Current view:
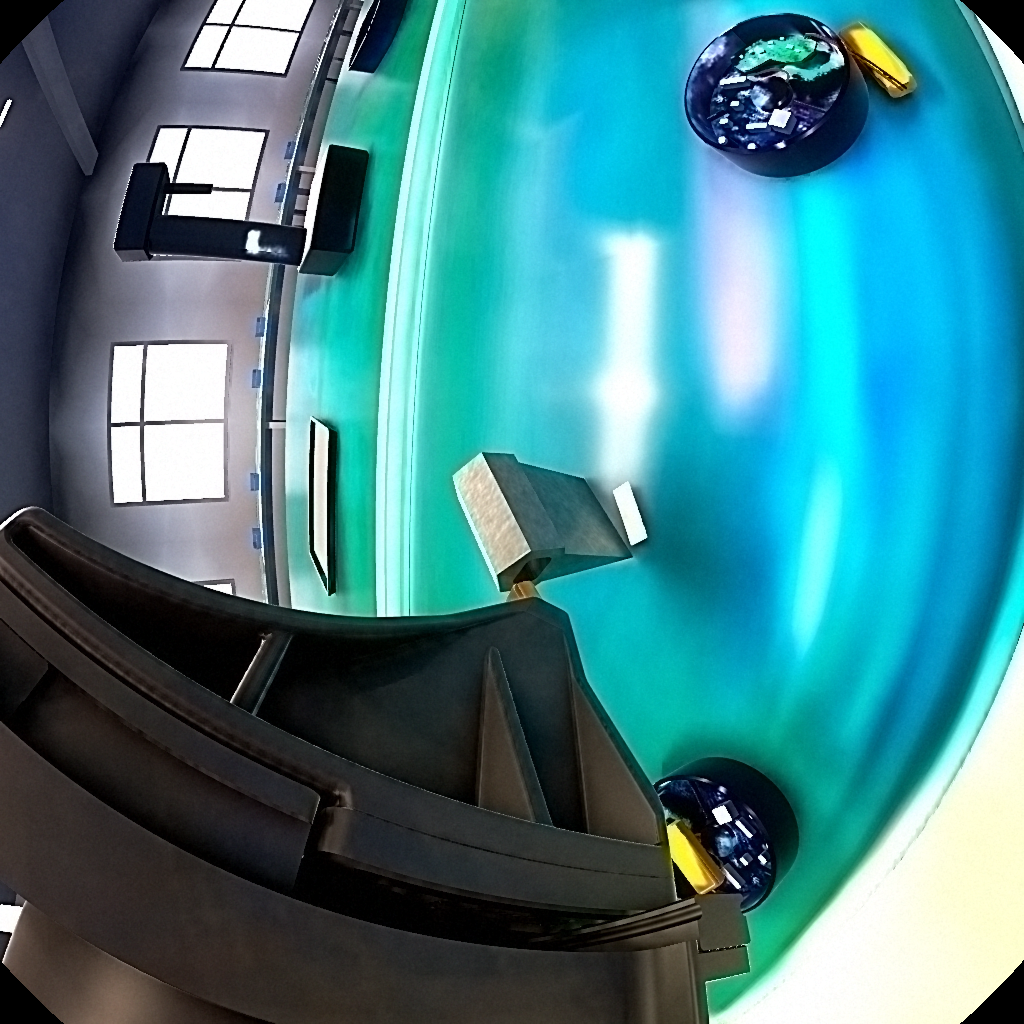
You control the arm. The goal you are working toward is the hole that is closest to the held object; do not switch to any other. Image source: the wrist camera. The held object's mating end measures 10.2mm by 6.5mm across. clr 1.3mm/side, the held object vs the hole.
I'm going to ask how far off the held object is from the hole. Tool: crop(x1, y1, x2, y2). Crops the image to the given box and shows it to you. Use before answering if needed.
crop(420, 490, 570, 640)
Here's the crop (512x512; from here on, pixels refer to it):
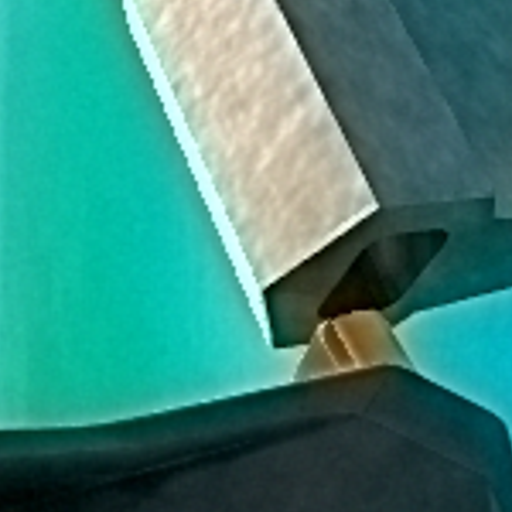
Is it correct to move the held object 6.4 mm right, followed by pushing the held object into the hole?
Not yet. Tilt the held object's back end 6° left, pivoting on its leading end. Twist it 5° clockwise, as seen from its back end. Then make that move, and slide it straight in.
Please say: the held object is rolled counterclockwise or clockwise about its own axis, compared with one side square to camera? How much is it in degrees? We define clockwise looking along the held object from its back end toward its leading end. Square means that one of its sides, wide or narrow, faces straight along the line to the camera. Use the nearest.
clockwise, 34°
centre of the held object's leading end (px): [329, 340]
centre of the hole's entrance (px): [382, 275]
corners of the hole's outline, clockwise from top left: [372, 236], [458, 226], [391, 311], [307, 322]
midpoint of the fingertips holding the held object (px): [390, 442]
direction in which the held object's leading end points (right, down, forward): [-0.47, -0.71, 0.53]
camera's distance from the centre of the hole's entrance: 13.7 cm
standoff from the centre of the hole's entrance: 3.3 mm
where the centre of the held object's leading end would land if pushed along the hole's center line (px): [314, 307]
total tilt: 6°
